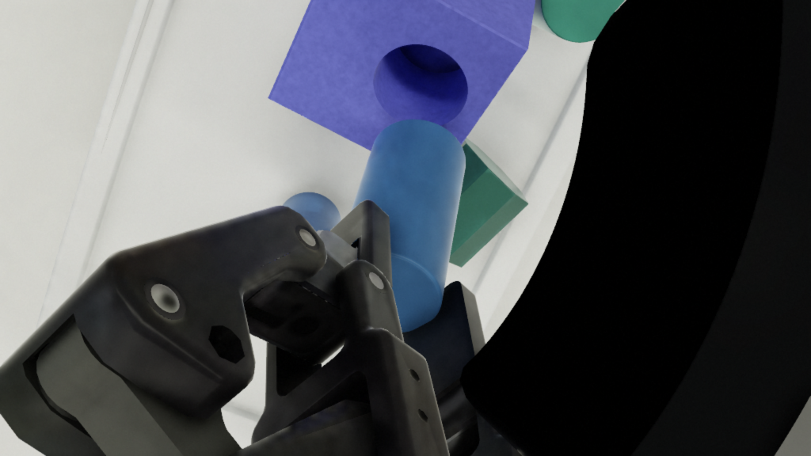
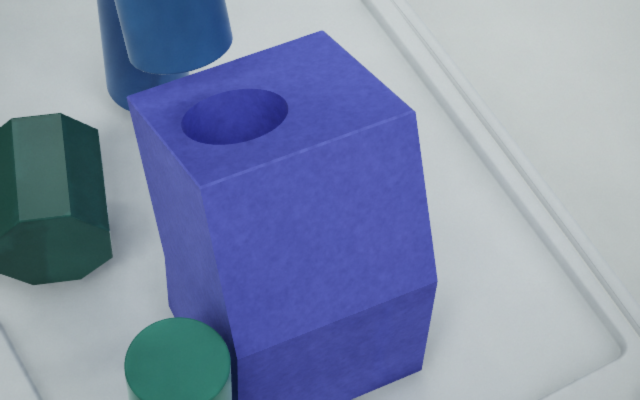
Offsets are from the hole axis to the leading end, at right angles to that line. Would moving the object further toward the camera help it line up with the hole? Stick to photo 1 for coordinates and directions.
Yes
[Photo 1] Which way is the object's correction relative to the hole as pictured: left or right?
Left
